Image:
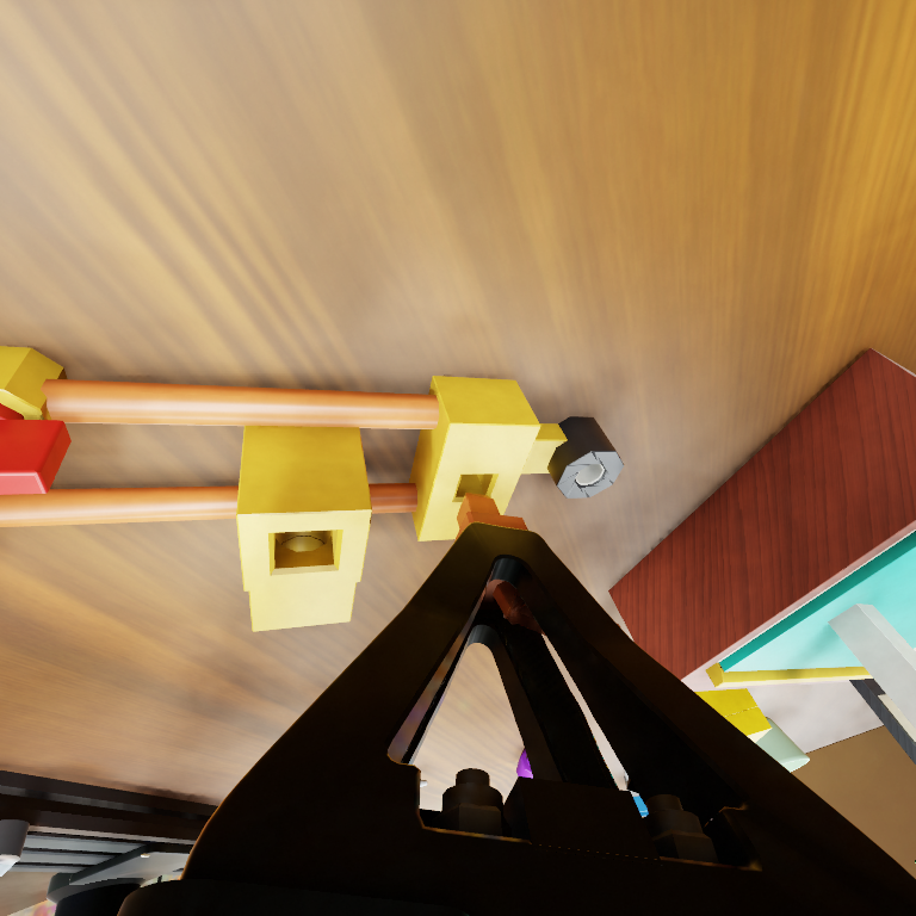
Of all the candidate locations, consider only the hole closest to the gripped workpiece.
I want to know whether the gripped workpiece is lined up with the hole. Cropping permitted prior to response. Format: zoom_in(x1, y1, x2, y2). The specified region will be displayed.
zoom_in(410, 460, 530, 580)
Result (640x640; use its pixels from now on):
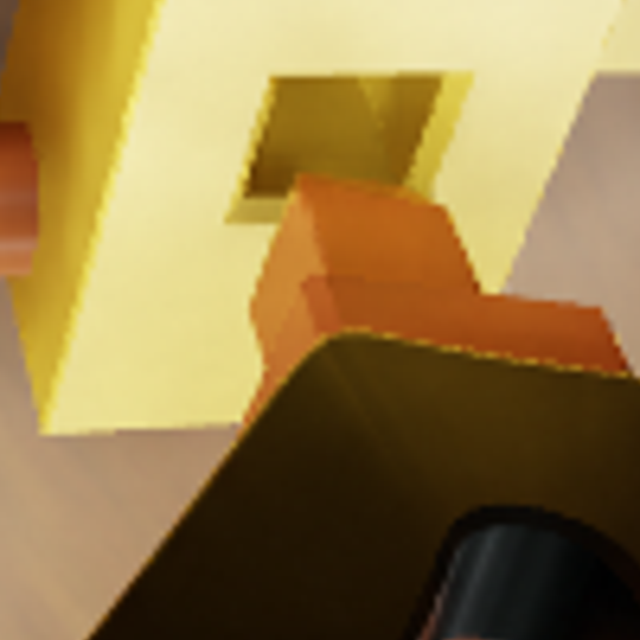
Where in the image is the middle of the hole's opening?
(348, 149)
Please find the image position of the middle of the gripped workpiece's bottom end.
(333, 221)
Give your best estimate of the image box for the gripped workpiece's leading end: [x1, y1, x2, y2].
[247, 158, 420, 282]
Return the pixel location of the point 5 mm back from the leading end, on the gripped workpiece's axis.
(358, 288)
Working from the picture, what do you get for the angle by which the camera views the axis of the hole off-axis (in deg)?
50
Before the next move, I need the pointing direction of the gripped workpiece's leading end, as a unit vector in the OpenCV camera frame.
[-0.21, -0.56, 0.80]
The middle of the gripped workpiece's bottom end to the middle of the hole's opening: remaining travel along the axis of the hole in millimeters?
4.1 mm
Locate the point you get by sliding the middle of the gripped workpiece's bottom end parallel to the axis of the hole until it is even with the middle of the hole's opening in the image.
(312, 160)
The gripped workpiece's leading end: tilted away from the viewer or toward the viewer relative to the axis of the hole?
away
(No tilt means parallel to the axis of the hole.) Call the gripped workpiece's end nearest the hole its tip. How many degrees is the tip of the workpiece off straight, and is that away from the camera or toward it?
9°, away from the camera
